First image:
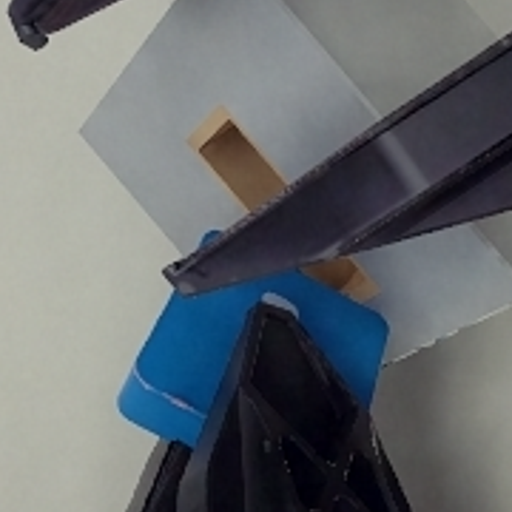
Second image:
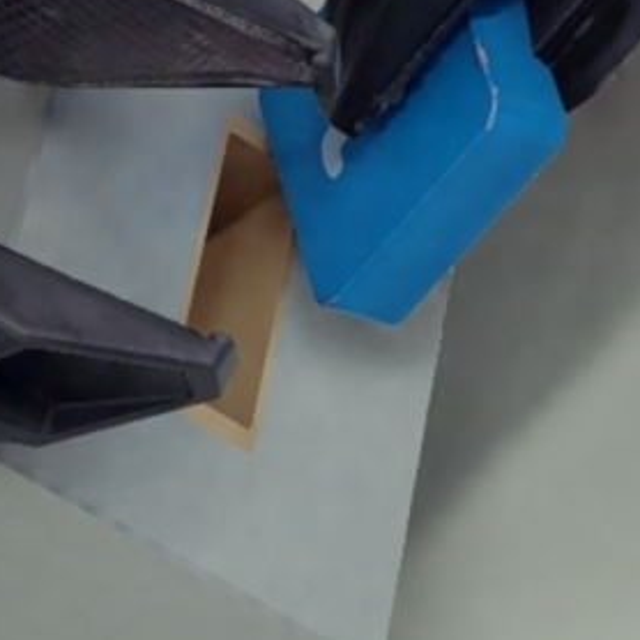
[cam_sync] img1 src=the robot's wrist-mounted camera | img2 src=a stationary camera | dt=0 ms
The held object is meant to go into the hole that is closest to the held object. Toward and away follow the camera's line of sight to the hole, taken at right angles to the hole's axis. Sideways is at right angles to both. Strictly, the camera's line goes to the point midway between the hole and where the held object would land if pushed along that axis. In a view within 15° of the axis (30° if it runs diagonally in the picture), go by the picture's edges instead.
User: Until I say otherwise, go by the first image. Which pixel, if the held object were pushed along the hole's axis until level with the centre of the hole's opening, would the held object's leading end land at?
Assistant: [302, 275]

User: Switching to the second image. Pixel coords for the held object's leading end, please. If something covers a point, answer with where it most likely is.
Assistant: [320, 210]

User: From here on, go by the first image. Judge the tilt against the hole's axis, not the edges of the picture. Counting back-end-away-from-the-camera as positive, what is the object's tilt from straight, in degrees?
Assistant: -5 degrees

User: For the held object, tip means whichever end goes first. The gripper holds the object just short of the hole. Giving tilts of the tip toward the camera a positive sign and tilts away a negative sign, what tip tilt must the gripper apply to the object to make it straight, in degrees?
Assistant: +5°

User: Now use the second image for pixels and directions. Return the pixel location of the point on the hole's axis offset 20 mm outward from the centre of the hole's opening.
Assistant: [361, 199]

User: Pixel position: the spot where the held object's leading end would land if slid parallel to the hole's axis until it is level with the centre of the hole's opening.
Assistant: [296, 225]

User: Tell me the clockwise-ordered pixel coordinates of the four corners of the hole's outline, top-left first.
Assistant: [229, 130], [303, 177], [250, 431], [172, 384]

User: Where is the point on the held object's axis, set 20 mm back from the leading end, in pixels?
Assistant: [429, 85]

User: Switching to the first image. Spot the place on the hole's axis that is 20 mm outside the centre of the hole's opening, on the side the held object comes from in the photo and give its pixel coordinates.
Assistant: [207, 279]

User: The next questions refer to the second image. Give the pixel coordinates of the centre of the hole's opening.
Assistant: [239, 278]

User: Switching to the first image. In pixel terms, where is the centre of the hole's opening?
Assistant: [280, 213]

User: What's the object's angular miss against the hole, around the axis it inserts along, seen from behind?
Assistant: 16 degrees counterclockwise

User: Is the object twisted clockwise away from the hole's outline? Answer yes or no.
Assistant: No

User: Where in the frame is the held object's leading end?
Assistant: [289, 288]

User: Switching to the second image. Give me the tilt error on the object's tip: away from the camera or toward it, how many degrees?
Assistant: Toward the camera, 9°

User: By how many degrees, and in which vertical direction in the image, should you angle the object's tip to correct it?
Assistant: 13° up

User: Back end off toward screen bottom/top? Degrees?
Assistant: Toward screen top, 13°

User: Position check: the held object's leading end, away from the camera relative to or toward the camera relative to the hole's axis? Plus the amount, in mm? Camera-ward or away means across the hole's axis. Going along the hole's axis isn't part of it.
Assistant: 11.5 mm away
